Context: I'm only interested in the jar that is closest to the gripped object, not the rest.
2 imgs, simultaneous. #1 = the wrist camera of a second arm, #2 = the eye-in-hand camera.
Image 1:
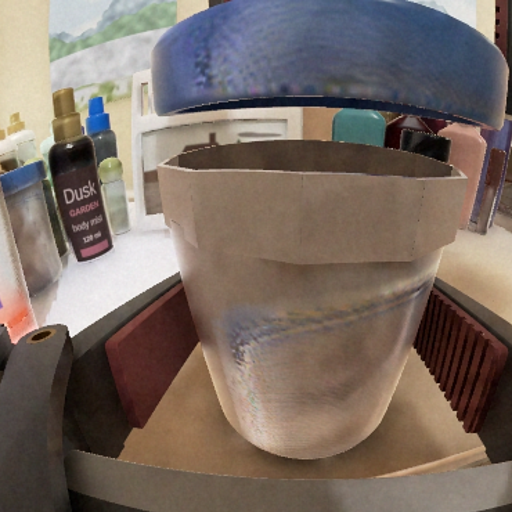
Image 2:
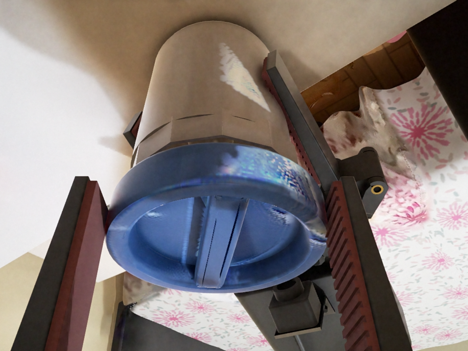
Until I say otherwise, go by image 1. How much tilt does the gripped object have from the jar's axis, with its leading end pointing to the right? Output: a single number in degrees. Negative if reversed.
1

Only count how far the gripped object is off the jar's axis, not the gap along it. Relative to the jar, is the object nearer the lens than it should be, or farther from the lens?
Farther

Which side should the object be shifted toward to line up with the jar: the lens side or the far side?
the lens side

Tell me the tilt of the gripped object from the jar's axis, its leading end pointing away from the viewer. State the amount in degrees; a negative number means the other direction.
1
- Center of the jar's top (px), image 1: [313, 148]
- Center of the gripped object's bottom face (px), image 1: [328, 105]
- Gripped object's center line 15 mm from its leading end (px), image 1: [330, 53]
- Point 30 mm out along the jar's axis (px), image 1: [316, 40]
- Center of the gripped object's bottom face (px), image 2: [218, 213]
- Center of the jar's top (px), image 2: [215, 197]
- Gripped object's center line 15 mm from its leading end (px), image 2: [218, 244]
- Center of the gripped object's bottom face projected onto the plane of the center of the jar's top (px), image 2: [218, 190]
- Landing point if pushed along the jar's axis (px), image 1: [327, 148]
